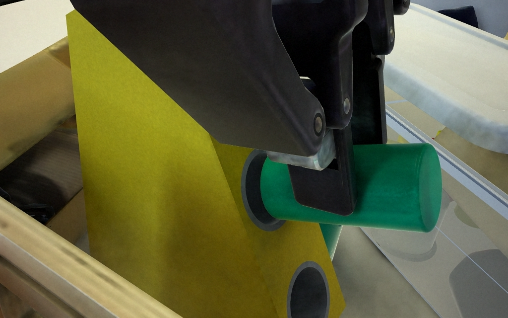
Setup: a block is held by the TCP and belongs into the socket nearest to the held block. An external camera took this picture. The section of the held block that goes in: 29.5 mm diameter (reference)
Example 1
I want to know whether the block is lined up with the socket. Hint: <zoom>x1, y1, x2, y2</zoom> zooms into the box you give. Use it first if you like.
<zoom>180, 8, 490, 318</zoom>
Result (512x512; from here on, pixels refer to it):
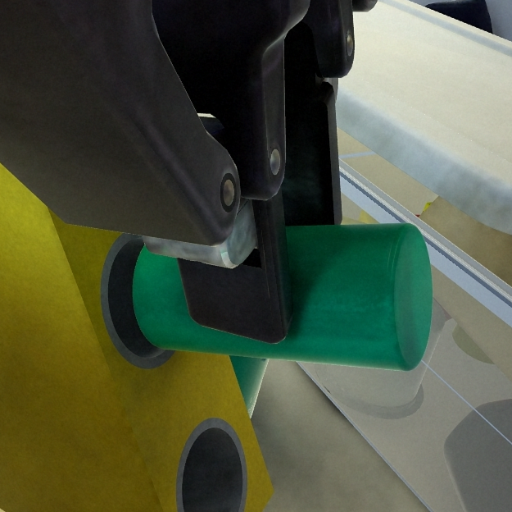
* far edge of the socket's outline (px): (181, 294)
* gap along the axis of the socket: 0.5 cm
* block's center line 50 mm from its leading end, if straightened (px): (361, 271)
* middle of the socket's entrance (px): (147, 297)
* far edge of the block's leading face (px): (196, 286)
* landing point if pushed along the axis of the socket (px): (149, 290)
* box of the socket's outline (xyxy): [107, 237, 181, 357]
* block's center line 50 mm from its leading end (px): (366, 294)
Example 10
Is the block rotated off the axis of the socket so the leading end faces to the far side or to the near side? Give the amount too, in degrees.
near side, 2°
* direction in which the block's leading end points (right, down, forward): [-0.80, 0.01, 0.61]
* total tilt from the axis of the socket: 6°
